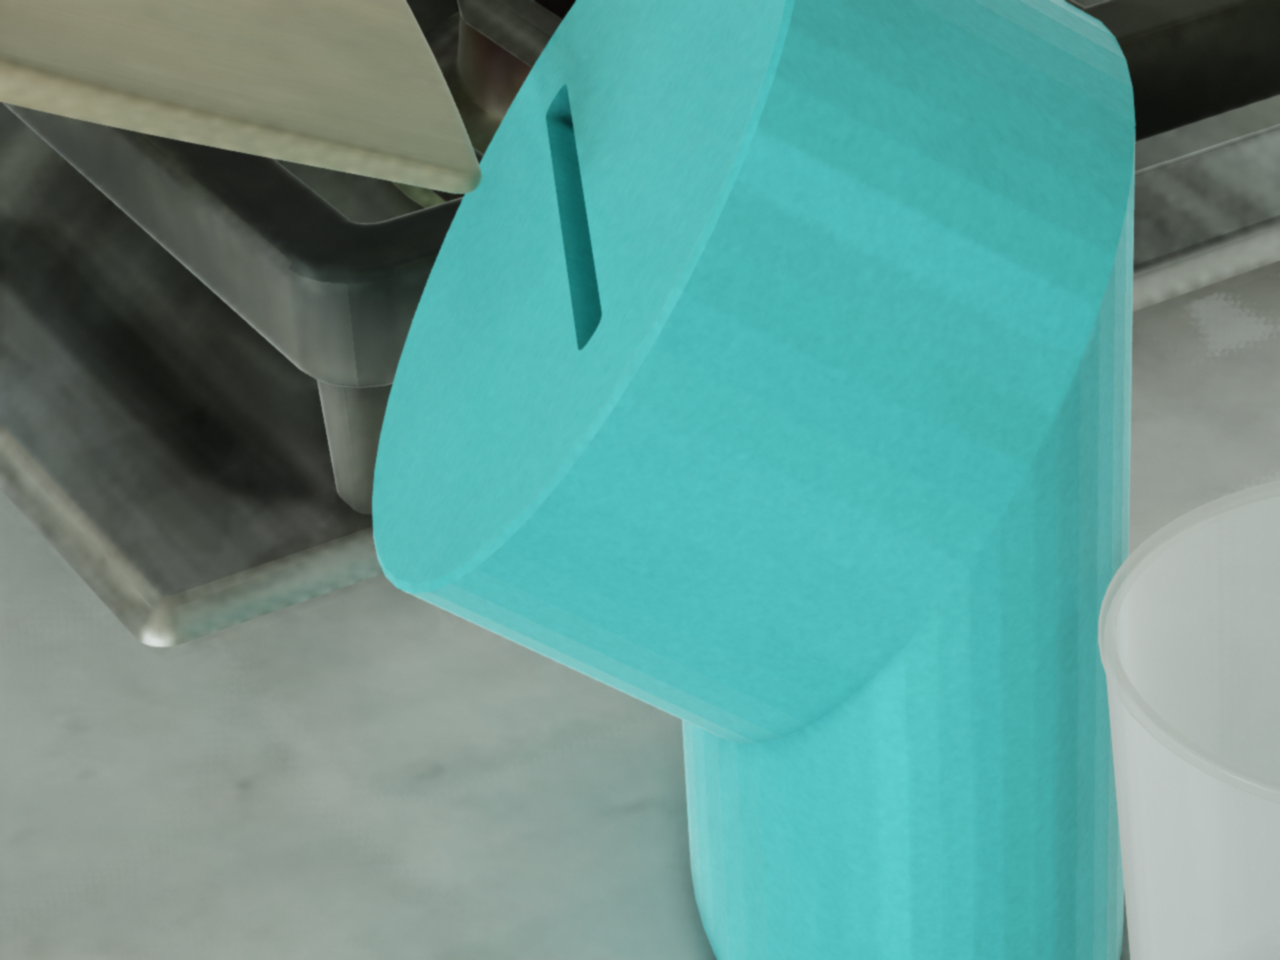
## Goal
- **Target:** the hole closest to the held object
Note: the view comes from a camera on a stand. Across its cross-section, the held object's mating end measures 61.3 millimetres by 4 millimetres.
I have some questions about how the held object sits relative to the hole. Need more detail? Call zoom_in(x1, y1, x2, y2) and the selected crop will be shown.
zoom_in(0, 0, 790, 790)
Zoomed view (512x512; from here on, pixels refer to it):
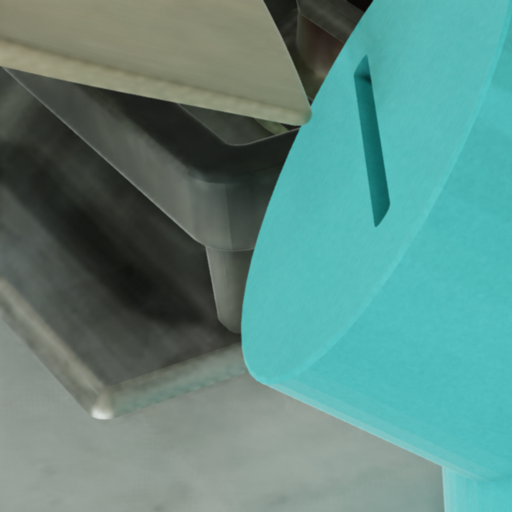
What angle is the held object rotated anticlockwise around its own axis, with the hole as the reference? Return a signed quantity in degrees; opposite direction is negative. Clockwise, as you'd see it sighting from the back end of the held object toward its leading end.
4
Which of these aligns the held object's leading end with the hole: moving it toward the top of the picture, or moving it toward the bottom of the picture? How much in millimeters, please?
down, 6.0 mm
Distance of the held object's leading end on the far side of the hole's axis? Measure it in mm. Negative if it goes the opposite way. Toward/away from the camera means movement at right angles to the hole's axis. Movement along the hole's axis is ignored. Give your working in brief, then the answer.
Leading end at (288, 56), hole at (370, 135)
Gap along the axis ≈ 12.9 mm
Pushed straight in, it lands at (347, 87)
Its miss has a component of 42.7 px further from the camera
Scale that way ≈ 1.47 px/mm
Offset = 42.7 / 1.47 = 29.0 mm
Answer: 29.0
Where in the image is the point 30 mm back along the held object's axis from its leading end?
(134, 23)
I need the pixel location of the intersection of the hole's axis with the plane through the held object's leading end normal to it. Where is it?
(308, 103)
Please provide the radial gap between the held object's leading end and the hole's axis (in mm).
29.6 mm
